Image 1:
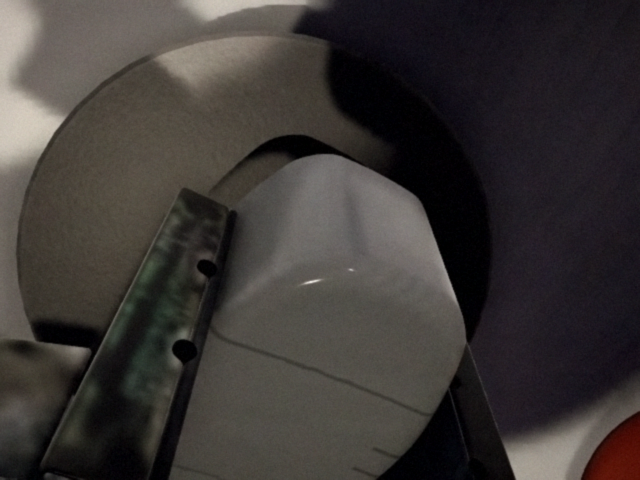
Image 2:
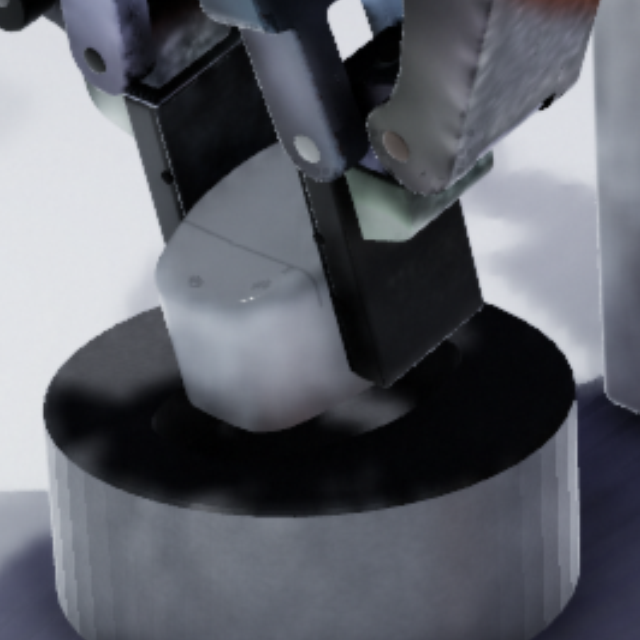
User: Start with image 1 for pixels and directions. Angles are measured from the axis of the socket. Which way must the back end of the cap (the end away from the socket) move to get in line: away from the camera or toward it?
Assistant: Toward it
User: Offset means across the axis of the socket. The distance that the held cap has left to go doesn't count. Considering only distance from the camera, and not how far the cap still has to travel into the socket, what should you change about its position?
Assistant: Move it farther from the camera
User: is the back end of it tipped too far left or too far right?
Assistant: left
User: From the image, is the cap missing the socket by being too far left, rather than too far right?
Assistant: No
